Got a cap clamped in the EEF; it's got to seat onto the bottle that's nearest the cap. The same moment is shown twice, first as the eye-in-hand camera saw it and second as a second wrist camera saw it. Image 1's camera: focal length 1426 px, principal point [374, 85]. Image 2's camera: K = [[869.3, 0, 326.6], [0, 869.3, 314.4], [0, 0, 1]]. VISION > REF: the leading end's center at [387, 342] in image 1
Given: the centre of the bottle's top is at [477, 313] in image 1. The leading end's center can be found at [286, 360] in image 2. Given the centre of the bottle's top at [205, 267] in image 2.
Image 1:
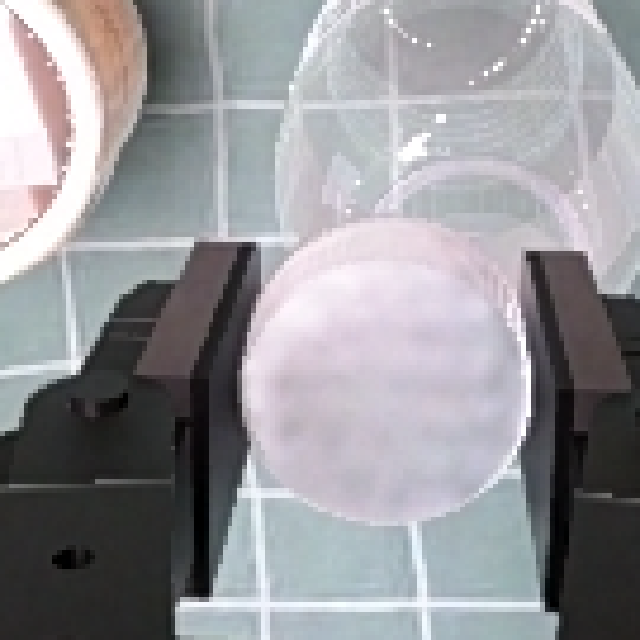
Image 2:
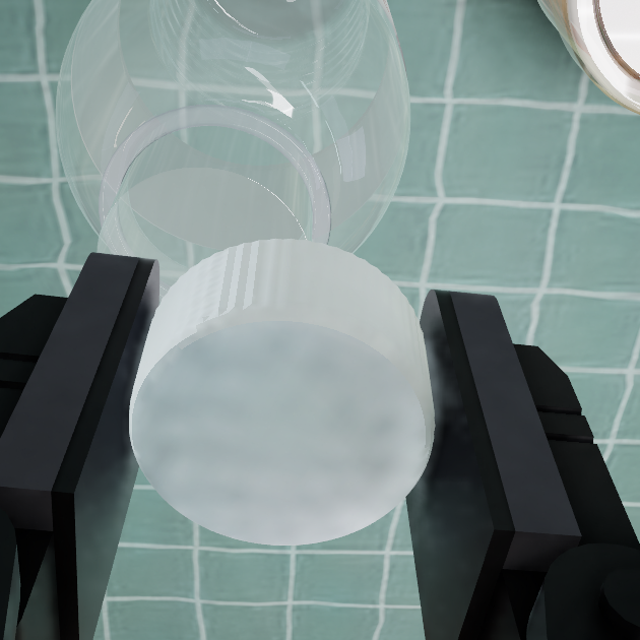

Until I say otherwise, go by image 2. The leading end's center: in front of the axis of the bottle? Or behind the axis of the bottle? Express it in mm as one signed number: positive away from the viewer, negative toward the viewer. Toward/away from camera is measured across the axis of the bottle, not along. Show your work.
Image 2: leading end at [286, 360], bottle at [205, 267]
Image 1: leading end at [387, 342], bottle at [477, 313]
Let g be the gap along the axis, d the offset away from image 2's camera, and s the offset to the right in image 2
s ≈ 10.7 mm
In image 2 it looks 8.0 mm out along the axis: 0.5 g + 0.86 d - 0.09 s = 8.0
In image 1 it looks 2.3 mm out along the axis: 0.41 g - 0.9 d - 0.14 s = 2.3
Solving: g = 14.1 mm, d = 2.2 mm
So: 2.2

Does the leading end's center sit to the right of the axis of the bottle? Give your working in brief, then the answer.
Leading end at [286, 360], bottle at [205, 267]
Gap along the axis ≈ 14.3 mm
Pushed straight on, it lands at [289, 294]
Its miss has a component of 87.6 px to the right
Scale that way ≈ 8.19 px/mm
Offset = 87.6 / 8.19 = 10.7 mm
So: Yes
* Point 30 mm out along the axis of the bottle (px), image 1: [488, 435]
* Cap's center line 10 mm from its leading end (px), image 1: [385, 383]
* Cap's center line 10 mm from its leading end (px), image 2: [283, 417]
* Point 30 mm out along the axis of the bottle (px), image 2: [170, 426]
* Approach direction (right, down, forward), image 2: [-0.01, -0.53, 0.85]
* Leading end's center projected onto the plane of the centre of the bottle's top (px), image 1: [389, 291]

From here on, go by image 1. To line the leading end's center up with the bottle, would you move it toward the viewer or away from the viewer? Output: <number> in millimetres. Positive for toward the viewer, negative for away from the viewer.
-3.0

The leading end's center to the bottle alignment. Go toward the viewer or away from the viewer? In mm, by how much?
Away, 3.0 mm
